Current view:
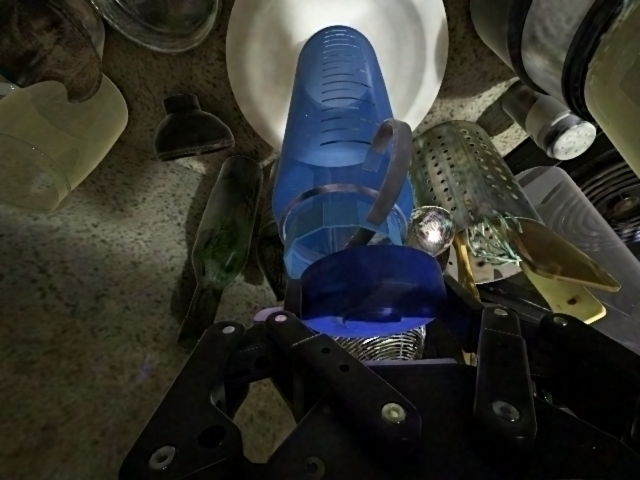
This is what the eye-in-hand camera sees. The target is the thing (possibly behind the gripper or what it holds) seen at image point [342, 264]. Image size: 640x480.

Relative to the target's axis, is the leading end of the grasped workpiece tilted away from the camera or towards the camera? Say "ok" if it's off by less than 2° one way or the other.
towards
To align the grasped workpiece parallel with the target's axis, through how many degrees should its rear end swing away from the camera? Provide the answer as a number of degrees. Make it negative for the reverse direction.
-5
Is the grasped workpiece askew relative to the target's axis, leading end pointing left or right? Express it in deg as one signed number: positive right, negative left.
-1
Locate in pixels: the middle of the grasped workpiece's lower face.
[368, 280]
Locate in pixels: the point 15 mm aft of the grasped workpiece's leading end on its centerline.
[372, 307]
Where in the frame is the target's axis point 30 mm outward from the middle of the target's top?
[345, 313]
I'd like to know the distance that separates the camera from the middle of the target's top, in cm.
17.1 cm
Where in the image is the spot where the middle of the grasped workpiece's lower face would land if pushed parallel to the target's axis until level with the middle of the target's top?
[366, 262]
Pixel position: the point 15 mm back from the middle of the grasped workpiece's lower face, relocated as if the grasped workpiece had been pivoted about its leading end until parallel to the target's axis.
[371, 305]
